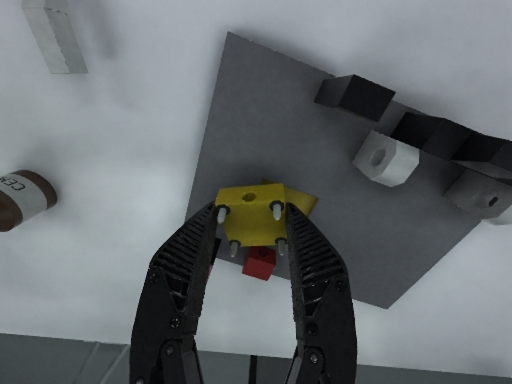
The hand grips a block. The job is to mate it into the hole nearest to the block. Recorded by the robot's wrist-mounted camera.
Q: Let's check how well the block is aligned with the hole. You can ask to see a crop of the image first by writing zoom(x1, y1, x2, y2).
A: zoom(170, 130, 380, 340)
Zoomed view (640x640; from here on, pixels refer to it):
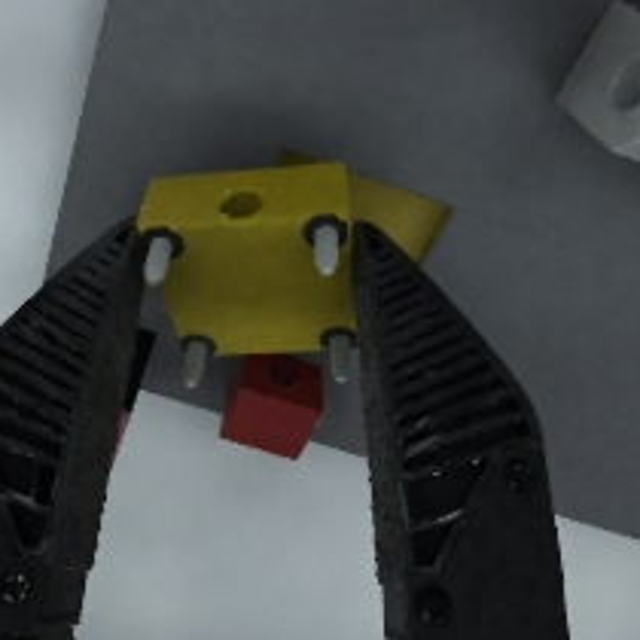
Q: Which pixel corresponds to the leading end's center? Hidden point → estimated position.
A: (261, 238)
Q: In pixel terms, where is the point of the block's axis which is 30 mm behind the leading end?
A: (252, 332)
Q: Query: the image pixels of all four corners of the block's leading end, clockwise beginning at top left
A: (152, 176), (344, 159), (356, 293), (194, 302)
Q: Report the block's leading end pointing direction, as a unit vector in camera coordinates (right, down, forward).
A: [0.07, -0.62, 0.78]
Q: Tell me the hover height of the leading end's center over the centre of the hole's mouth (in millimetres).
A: 6.9 mm
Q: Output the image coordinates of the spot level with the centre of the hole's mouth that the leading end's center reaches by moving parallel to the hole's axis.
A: (262, 225)
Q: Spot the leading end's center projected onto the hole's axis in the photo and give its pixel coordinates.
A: (336, 266)
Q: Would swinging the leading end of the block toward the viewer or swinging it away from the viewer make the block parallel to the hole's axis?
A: away
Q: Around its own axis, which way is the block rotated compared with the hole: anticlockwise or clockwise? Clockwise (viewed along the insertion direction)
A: anticlockwise
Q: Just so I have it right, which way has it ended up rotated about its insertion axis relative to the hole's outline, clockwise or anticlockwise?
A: Anticlockwise
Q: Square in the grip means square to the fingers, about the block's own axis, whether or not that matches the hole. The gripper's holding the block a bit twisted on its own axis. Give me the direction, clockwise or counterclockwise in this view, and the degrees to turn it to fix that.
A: Clockwise, 9°
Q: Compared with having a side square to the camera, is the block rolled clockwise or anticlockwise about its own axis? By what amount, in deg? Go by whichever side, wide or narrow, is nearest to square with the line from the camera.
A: anticlockwise, 13 deg
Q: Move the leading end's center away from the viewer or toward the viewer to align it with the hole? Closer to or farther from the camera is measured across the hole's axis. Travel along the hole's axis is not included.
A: away
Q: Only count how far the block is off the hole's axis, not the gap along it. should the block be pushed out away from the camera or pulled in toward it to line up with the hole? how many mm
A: pushed out away from the camera, 8.0 mm
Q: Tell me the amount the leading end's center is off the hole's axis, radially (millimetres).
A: 21.0 mm
